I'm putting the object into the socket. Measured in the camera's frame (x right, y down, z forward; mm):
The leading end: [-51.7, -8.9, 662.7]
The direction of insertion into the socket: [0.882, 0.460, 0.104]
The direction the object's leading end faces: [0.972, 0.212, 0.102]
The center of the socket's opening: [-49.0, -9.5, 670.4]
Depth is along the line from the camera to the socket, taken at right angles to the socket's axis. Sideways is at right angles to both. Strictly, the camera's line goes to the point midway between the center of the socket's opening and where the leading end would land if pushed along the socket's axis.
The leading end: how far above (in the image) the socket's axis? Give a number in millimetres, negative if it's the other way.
-2

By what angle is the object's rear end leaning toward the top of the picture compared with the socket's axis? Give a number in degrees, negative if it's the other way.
-15

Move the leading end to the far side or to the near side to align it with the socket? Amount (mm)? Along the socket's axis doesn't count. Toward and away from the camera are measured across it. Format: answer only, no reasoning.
7 mm to the far side

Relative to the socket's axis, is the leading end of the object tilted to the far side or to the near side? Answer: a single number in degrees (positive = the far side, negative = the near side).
0
